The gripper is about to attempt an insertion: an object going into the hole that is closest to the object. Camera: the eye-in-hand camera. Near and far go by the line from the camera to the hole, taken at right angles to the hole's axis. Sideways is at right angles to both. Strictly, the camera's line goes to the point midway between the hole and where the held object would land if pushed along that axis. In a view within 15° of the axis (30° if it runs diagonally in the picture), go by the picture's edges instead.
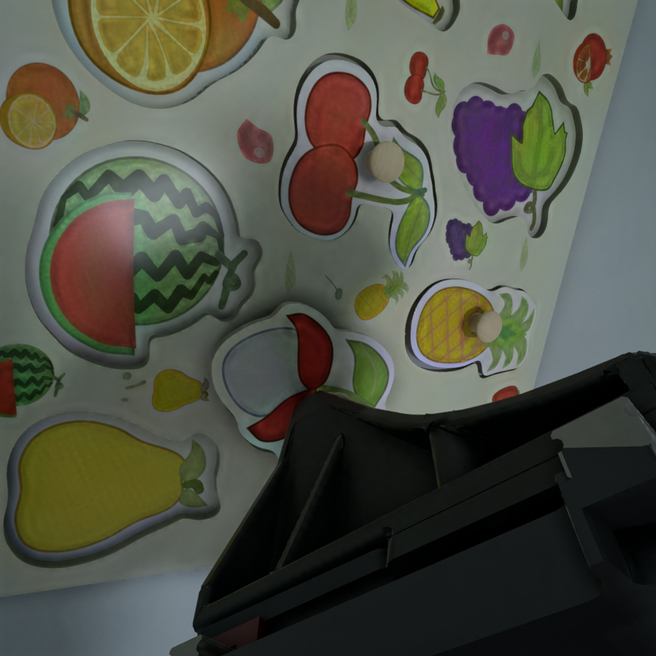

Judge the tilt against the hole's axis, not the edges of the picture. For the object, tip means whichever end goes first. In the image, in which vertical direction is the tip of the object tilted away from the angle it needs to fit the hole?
Up

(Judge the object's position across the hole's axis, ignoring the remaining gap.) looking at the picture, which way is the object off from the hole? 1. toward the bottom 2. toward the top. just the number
2

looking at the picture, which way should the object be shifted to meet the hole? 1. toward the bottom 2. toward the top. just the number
1

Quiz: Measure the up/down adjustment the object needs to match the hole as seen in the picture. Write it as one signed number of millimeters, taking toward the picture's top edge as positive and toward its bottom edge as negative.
-1.0 mm

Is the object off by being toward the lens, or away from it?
Toward the lens, 5.4 mm.

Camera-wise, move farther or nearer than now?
Farther

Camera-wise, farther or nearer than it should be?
Nearer

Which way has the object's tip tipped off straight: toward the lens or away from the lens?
Away from the lens, by 6°.

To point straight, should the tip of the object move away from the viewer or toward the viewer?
toward

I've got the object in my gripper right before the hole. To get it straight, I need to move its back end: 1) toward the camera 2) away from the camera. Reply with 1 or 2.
2
